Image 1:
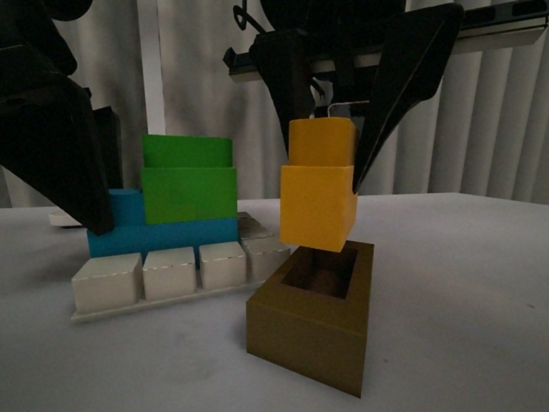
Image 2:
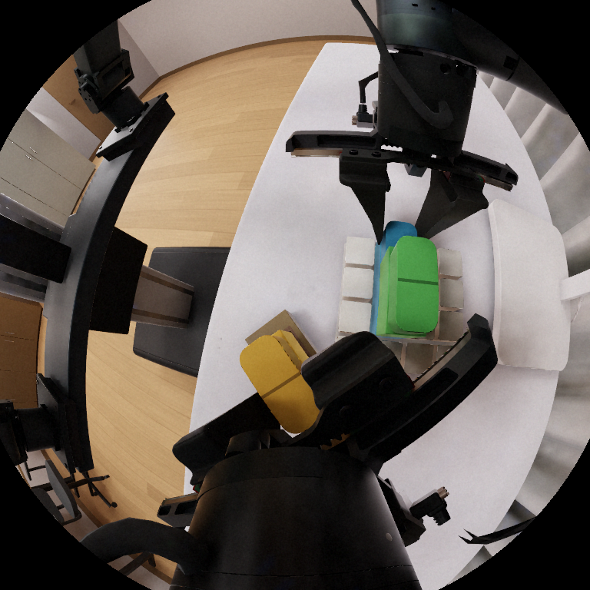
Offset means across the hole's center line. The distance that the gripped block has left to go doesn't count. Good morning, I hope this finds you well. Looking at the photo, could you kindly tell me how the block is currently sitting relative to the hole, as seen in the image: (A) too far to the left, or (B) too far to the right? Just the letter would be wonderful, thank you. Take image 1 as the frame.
A

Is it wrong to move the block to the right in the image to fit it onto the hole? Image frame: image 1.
No

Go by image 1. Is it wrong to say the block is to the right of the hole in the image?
Yes

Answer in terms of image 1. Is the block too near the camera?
No

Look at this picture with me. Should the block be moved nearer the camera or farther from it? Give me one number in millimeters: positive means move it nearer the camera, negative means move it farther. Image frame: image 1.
+3.6 mm
